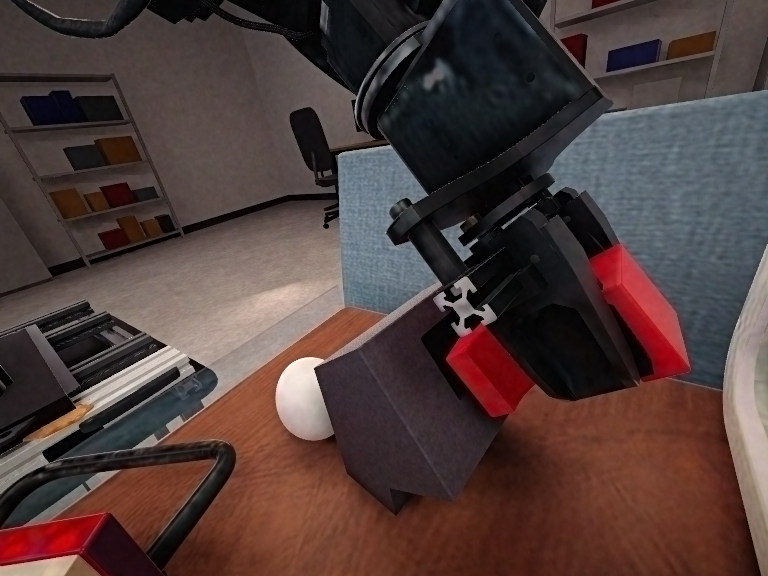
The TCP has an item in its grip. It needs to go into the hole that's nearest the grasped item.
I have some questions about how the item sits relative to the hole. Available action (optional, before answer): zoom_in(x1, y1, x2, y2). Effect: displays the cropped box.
zoom_in(408, 210, 768, 570)
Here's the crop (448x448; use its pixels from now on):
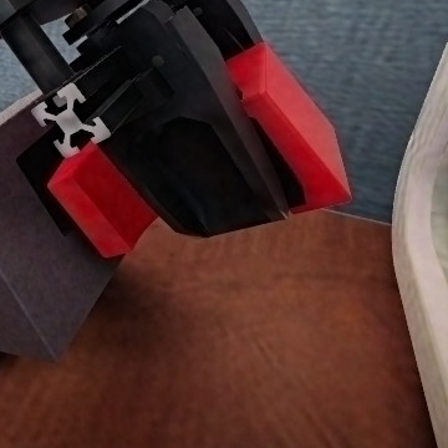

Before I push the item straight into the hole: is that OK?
No. Swing the item's back end 6° down in the image and 5° towards the camera, pivoting on its leading end. Roll it 6° clockwise, as seen from its back end. Shift the item 7.9 mm up in the image and 2.4 mm towards the camera. Then guide it straight in.

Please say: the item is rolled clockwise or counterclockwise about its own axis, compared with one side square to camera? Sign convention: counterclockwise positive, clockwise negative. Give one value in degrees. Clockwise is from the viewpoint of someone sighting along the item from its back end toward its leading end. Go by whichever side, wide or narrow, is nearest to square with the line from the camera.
26

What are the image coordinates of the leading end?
(90, 192)

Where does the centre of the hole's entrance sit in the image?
(64, 173)

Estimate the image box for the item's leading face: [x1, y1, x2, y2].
[44, 136, 128, 259]

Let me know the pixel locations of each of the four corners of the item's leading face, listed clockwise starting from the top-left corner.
(78, 136), (128, 198), (104, 259), (44, 186)

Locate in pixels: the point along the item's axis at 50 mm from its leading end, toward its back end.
(256, 129)

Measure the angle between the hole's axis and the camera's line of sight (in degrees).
47°

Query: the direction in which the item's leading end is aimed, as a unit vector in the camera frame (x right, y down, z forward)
[-0.57, 0.46, 0.69]

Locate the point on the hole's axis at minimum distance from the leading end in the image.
(77, 169)

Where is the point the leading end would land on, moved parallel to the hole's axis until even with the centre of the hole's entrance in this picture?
(76, 195)

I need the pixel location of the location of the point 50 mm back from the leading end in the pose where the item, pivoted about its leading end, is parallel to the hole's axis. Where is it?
(261, 154)

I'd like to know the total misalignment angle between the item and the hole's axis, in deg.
8°
